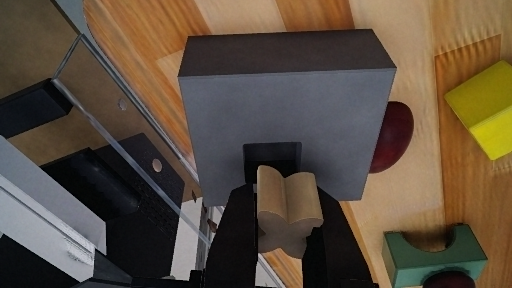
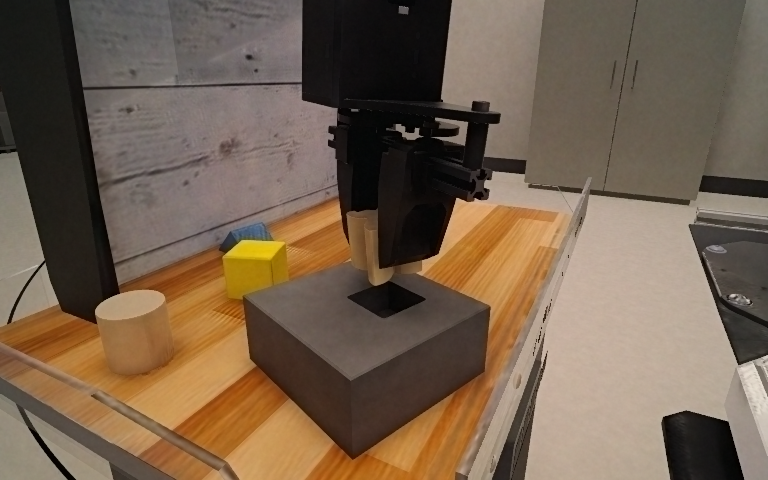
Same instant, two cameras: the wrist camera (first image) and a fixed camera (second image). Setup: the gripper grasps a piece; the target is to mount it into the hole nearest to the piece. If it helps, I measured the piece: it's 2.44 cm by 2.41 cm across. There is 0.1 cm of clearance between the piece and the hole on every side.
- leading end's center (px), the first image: [280, 189]
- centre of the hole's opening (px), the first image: [272, 163]
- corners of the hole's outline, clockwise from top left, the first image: [242, 143], [302, 141], [299, 181], [245, 184]
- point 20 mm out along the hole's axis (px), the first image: [275, 198]
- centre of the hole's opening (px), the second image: [386, 298]
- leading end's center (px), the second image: [386, 267]
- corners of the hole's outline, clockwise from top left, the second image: [345, 296], [388, 280], [427, 299], [383, 319]
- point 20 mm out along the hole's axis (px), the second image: [386, 257]
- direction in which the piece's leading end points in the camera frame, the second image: [0.06, 0.90, 0.43]
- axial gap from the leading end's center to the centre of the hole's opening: 13.6 mm
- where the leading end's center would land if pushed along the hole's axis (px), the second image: [386, 294]
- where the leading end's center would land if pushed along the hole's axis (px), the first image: [277, 167]

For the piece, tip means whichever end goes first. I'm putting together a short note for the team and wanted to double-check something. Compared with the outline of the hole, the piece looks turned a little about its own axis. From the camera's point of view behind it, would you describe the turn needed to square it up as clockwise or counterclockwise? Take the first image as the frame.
Counterclockwise

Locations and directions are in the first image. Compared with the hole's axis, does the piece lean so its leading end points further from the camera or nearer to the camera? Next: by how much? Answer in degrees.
further, 6°

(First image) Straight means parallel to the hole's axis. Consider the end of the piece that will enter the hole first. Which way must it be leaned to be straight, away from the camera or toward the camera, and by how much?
Toward the camera, 6°

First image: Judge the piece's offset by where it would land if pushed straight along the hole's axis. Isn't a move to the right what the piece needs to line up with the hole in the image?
No

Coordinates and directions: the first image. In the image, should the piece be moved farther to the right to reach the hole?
No

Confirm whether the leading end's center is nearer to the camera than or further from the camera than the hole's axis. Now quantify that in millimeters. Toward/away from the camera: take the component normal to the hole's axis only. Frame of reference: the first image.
further, 2.4 mm

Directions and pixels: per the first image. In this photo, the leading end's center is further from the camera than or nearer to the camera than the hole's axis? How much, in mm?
further, 2.4 mm
